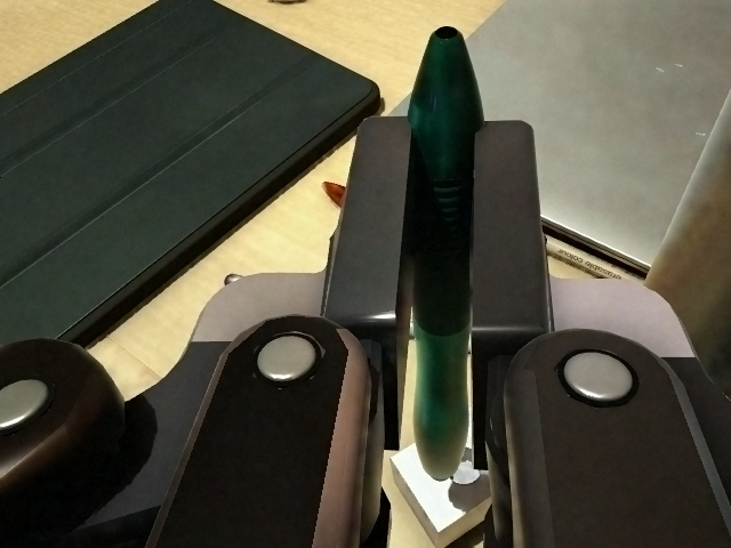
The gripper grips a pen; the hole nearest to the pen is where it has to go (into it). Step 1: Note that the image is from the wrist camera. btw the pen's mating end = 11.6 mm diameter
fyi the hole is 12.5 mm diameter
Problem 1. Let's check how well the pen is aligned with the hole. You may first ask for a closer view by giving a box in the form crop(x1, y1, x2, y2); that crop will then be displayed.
crop(340, 368, 520, 548)
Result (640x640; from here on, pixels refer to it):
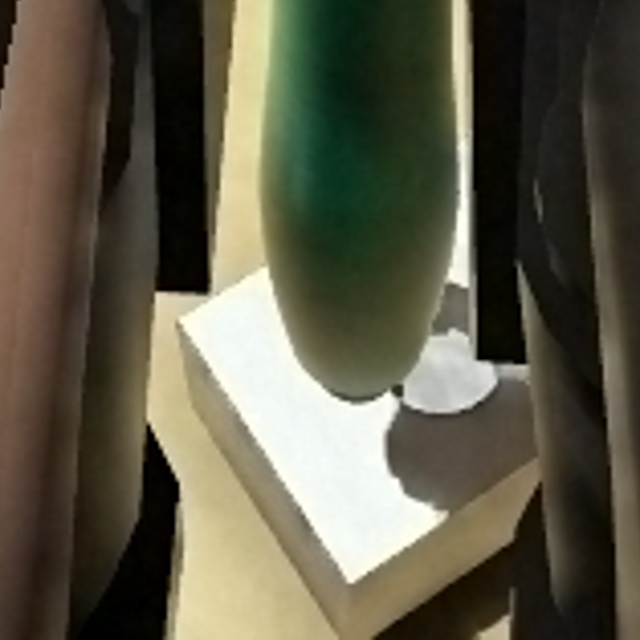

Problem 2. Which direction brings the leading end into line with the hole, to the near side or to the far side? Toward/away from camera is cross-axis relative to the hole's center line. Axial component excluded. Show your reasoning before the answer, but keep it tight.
Leading end at [355, 366], hole at [436, 344]
Gap along the axis ≈ 20.1 mm
Pushed straight in, it lands at [354, 434]
Its miss has a component of 98.4 px to the near side
Scale that way ≈ 10.9 px/mm
Offset = 98.4 / 10.9 = 9.0 mm
Answer: Far side

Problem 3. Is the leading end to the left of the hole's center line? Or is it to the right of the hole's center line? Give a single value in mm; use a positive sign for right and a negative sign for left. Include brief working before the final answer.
Leading end at [355, 366], hole at [436, 344]
Gap along the axis ≈ 20.1 mm
Pushed straight in, it lands at [354, 434]
Its miss has a component of 76.3 px left
Scale that way ≈ 11.06 px/mm
Offset = 76.3 / 11.06 = 6.9 mm
Answer: -6.9

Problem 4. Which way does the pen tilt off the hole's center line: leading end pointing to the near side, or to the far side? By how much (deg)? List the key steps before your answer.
If it were straight, the pen would be seen about 17° from end-on
It's seen about 18° from end-on
Its top leans 18 - 17 = 1° to the far side, so its leading end points to the near side
Answer: Near side, 1 degree

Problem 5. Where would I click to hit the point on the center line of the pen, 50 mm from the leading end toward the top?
[359, 113]

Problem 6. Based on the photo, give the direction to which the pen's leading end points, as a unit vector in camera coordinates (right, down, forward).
[0.09, 0.59, 0.80]

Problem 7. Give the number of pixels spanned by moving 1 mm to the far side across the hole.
10.7

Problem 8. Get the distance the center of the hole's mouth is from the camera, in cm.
21.3 cm

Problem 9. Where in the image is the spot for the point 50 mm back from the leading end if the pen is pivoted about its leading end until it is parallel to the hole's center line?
[358, 127]
